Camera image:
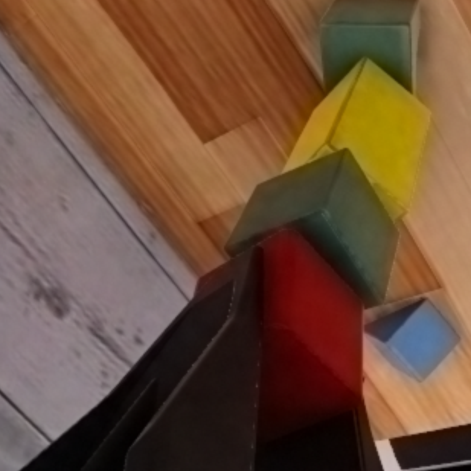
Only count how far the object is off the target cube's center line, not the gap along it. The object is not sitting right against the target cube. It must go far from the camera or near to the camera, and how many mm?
Near to the camera, by 2.6 mm.

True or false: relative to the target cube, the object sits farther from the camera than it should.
True

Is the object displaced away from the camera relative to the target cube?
Yes

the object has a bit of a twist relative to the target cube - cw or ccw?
ccw

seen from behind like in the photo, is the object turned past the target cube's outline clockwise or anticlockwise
anticlockwise

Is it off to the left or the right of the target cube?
left

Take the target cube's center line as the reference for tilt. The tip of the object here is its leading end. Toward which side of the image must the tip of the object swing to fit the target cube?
Right

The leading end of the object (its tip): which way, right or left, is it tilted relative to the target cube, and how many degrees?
Left, 10°
